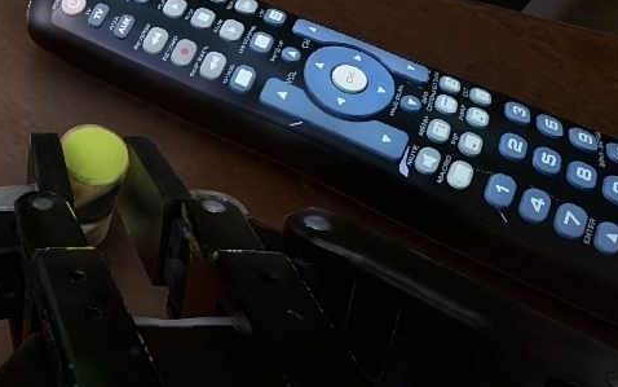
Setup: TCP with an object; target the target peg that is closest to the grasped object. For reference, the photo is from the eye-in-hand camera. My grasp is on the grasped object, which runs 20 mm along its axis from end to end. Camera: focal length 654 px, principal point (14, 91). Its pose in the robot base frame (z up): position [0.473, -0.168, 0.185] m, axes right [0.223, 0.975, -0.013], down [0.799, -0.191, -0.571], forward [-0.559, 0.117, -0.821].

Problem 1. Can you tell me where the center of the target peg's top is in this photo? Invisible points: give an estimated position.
(82, 194)

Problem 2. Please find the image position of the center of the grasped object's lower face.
(82, 189)

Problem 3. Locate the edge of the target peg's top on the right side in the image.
(115, 200)

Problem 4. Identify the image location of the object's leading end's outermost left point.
(49, 182)

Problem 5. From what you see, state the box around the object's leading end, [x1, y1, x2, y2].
[49, 161, 115, 220]

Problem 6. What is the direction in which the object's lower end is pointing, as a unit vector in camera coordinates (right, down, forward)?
[-0.07, 0.61, 0.79]

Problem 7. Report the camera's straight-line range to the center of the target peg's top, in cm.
18.5 cm

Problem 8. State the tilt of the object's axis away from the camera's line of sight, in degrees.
30.6°

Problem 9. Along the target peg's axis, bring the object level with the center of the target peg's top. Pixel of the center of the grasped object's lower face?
(82, 192)

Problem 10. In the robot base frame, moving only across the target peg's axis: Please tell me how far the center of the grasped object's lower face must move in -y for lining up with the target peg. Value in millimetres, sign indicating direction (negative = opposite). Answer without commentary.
-0.1

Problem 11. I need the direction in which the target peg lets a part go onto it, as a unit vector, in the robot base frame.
[0.00, 0.00, -1.00]

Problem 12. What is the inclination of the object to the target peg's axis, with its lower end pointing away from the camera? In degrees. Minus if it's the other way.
-3.6

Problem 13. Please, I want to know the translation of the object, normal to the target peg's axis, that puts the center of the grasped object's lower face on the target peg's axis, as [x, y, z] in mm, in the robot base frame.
[0.6, 0.1, 0.0]

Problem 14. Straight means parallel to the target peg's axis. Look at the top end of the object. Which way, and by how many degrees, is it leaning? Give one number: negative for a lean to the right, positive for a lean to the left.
-4.4°

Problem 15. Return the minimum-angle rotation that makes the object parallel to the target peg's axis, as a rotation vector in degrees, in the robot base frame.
[6, 1, 0]

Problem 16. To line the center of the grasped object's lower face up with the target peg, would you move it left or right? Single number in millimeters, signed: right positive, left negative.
0.3

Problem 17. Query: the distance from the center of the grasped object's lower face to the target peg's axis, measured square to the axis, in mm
0.6 mm
